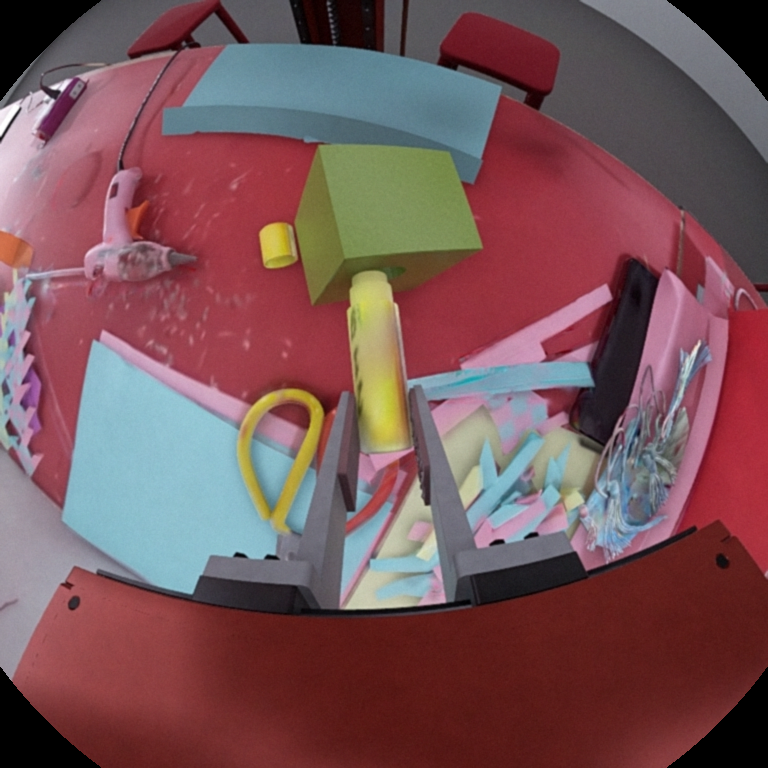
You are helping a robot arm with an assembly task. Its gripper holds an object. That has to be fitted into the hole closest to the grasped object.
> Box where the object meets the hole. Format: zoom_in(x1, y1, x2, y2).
zoom_in(240, 210, 500, 470)
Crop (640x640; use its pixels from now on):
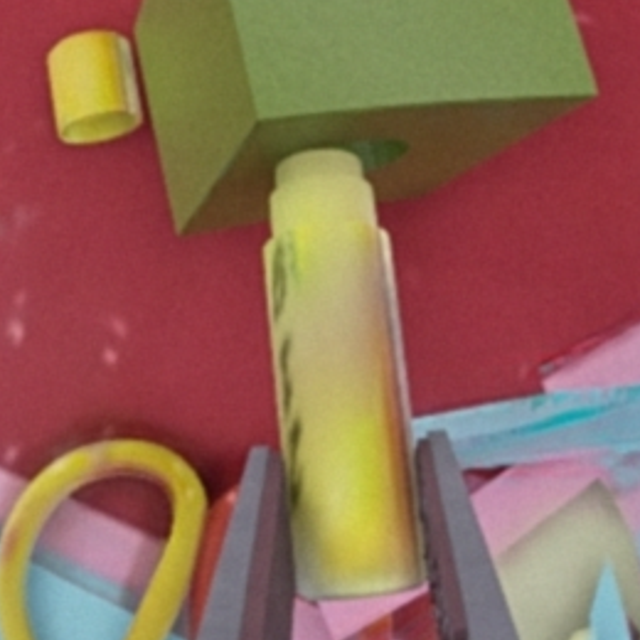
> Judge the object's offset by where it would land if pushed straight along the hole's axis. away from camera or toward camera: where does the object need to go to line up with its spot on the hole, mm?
away from camera, 8.7 mm
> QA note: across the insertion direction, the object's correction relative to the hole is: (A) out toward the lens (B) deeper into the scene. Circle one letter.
B
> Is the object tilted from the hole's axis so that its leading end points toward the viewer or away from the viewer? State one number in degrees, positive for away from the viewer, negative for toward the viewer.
12
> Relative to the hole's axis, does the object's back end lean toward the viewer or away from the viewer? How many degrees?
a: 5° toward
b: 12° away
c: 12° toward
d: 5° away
c
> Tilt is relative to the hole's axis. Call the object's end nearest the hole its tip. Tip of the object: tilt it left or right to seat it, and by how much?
Left by 7°
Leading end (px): (318,169)
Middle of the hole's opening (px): (344,162)
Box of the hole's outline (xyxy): [279, 139, 410, 183]
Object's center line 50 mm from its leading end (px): (344,417)
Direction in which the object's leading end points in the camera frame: [-0.11, -0.99, 0.13]
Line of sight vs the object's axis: 64°
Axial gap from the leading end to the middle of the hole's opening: 2.3 mm
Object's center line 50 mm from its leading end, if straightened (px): (377,413)
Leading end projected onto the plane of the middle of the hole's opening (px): (315,158)
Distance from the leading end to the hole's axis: 10.3 mm
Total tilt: 14°
